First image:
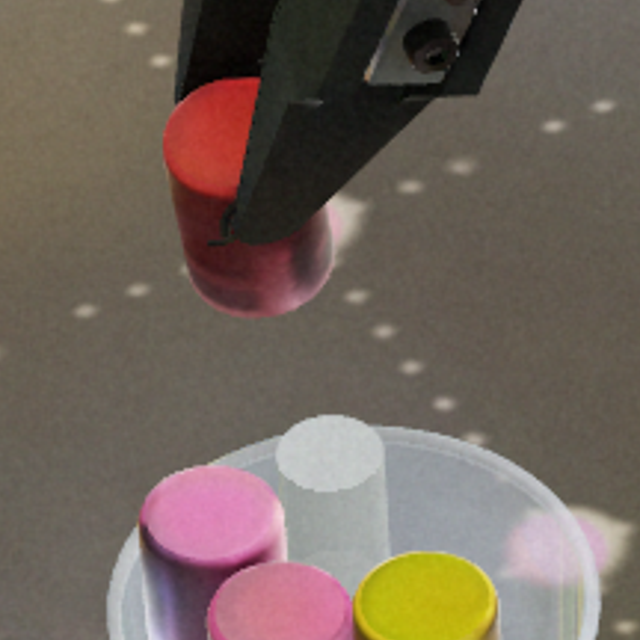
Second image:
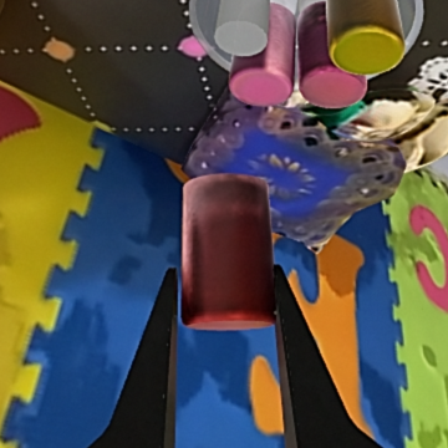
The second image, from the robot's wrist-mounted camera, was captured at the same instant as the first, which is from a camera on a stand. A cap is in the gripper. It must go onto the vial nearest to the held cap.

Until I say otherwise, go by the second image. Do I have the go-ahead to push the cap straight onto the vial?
Not yet. Tilt the cap's tail end 8° left and 7° closer to the camera, pivoting on its leading end. Shift the cap 6.6 mm closer to the camera. Then guide it straight on.
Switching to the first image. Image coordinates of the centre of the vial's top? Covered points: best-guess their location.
(329, 453)
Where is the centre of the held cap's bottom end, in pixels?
(261, 258)
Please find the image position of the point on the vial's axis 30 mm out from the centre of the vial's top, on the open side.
(318, 265)
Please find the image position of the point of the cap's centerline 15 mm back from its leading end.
(244, 178)
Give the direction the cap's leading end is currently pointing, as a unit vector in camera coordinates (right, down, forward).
[0.11, 0.60, 0.79]
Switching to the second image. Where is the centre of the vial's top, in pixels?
(240, 39)
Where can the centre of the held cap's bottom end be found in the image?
(225, 187)
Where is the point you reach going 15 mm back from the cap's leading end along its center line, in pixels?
(228, 271)
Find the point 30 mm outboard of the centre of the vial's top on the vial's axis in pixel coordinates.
(227, 154)
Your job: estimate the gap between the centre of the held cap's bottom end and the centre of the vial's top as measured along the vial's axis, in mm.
33.5
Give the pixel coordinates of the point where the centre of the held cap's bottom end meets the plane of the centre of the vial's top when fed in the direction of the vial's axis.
(240, 57)
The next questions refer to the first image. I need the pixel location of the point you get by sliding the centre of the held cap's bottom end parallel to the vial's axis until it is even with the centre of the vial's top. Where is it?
(276, 468)
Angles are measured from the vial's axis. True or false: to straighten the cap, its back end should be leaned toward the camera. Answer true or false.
false
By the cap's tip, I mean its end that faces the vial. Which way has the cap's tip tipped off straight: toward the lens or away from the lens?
Away from the lens, by 10°.
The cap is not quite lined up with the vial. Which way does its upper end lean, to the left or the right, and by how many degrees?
To the left, 5°
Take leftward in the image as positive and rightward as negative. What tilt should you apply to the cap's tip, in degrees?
5°
